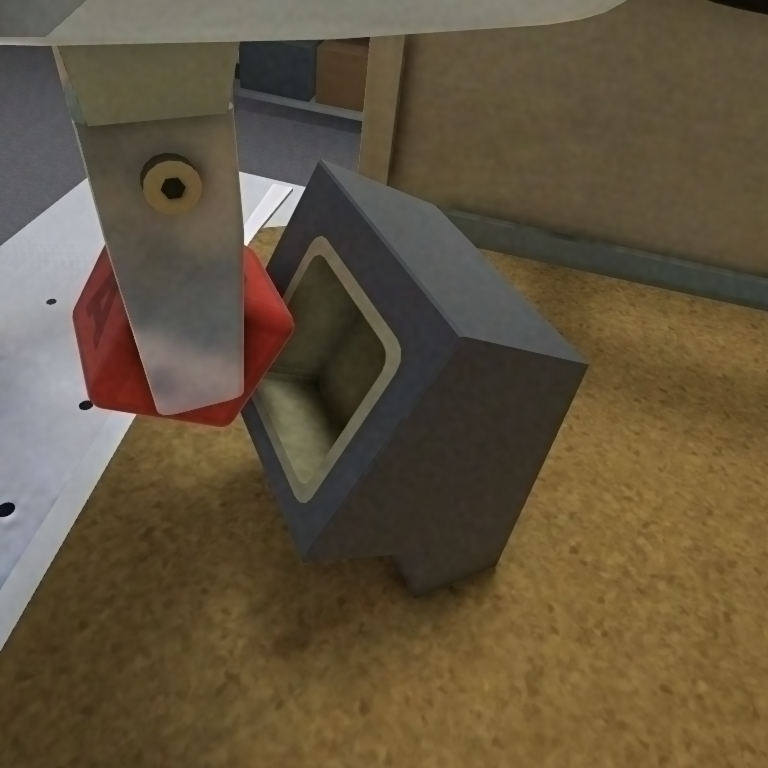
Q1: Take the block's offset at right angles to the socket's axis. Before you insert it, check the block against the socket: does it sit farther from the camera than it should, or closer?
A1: Farther

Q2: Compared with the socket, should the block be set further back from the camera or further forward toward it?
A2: Further forward

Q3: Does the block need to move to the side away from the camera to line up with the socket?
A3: No

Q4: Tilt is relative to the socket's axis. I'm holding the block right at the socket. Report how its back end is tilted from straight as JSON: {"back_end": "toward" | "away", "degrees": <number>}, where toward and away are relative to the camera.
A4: {"back_end": "toward", "degrees": 3}

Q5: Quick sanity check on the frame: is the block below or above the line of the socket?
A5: Above

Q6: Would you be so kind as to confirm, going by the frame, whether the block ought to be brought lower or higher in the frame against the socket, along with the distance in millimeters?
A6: Lower, 4.3 mm

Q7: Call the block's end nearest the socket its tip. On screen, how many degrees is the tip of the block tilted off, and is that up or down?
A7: 5°, down

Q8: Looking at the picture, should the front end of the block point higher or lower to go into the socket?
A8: higher

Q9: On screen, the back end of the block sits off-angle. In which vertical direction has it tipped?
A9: Up
